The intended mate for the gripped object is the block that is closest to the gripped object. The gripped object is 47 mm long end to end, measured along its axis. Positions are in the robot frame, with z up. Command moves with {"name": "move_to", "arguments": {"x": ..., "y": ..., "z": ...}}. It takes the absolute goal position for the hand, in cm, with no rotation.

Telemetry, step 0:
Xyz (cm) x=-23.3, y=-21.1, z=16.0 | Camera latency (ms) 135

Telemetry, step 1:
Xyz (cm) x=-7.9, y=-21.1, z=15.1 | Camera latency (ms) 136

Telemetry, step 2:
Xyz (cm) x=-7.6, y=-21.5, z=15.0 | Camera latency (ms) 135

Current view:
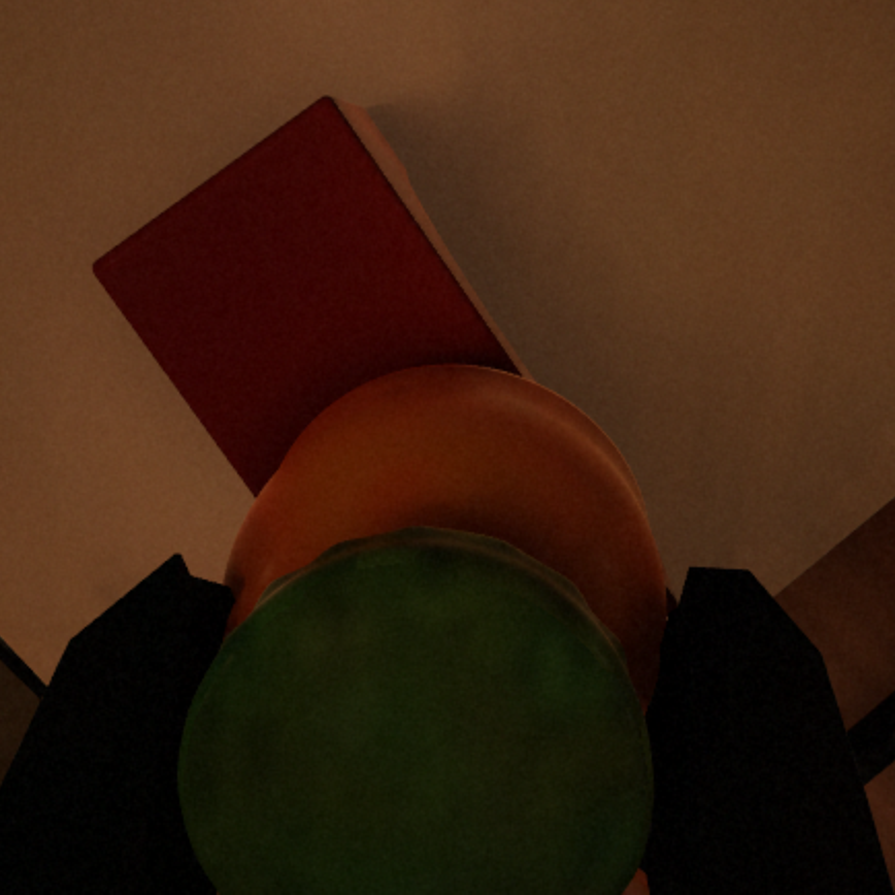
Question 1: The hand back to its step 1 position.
{"name": "move_to", "arguments": {"x": -7.9, "y": -21.1, "z": 15.1}}
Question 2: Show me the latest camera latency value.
135 ms
